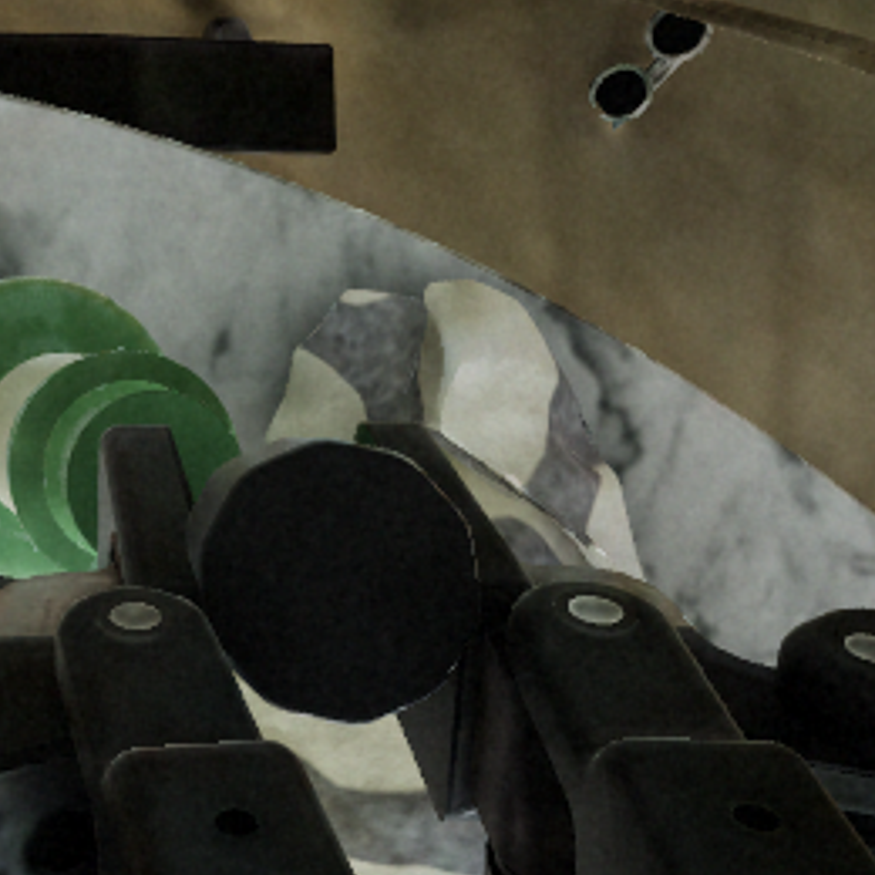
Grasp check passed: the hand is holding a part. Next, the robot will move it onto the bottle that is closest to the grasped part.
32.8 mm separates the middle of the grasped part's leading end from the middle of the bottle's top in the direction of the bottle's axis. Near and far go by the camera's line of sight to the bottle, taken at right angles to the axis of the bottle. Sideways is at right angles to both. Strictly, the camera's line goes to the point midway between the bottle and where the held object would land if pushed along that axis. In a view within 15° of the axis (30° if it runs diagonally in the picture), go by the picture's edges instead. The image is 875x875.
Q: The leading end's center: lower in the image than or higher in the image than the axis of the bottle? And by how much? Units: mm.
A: 1.1 mm lower
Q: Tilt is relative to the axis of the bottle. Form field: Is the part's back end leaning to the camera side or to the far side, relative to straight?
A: The back end leans 8° to the camera side.
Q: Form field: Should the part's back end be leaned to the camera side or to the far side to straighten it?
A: The back end should be leaned 8° to the far side.
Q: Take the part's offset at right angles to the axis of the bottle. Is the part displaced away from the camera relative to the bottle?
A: Yes
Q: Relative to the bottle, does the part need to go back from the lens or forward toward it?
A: Forward toward the lens, 6.7 mm.
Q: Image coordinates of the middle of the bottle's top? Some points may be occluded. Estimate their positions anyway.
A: (157, 482)
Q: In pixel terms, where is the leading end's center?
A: (304, 565)
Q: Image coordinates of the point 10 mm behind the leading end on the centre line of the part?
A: (327, 577)
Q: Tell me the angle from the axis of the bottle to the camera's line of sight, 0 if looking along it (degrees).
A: 15
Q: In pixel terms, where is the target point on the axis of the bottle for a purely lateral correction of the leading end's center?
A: (243, 521)
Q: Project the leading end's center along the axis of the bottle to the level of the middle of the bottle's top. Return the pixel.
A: (207, 517)
